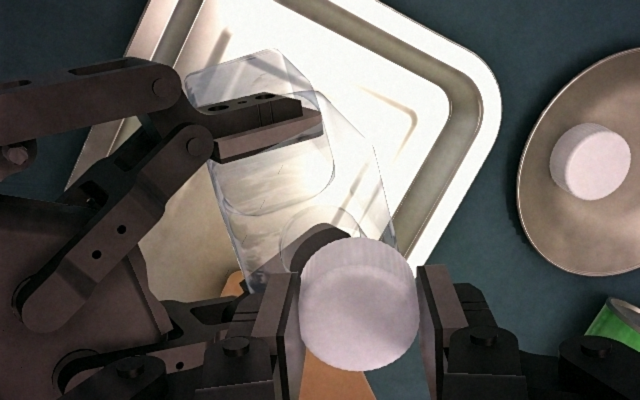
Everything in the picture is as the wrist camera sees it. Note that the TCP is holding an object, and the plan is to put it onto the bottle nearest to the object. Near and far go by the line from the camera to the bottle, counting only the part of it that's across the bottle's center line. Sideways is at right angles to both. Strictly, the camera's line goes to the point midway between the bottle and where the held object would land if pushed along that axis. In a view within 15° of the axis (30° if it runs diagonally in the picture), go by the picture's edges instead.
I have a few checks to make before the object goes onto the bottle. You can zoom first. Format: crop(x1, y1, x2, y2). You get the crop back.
crop(200, 150, 430, 380)
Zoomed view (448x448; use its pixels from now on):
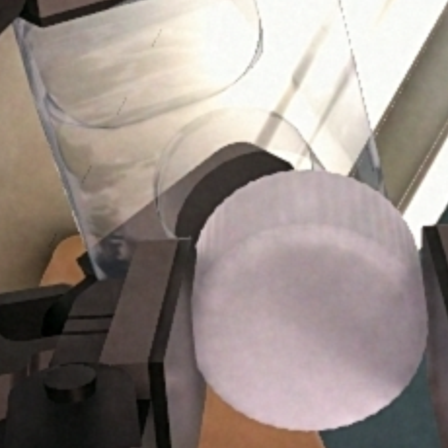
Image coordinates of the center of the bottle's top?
(233, 181)
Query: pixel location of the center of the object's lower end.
(306, 270)
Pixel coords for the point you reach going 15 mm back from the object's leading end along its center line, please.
(307, 333)
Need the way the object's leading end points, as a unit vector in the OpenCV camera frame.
[0.04, -0.39, 0.92]
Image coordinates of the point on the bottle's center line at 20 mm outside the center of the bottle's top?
(268, 246)
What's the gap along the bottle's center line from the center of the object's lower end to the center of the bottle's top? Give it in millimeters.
27.0 mm
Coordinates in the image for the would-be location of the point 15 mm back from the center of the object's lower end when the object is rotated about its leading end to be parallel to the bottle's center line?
(341, 331)
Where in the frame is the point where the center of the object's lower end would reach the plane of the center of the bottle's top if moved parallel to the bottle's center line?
(254, 180)
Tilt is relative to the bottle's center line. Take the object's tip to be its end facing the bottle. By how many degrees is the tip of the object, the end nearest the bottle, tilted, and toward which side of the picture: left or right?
14.0° to the right
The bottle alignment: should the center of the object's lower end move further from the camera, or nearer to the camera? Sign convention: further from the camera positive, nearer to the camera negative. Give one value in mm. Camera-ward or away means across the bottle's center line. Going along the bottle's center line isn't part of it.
-1.6
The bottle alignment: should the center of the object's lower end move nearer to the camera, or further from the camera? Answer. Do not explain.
nearer
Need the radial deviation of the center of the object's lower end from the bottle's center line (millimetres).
3.2 mm
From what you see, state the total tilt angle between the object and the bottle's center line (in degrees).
15.6°
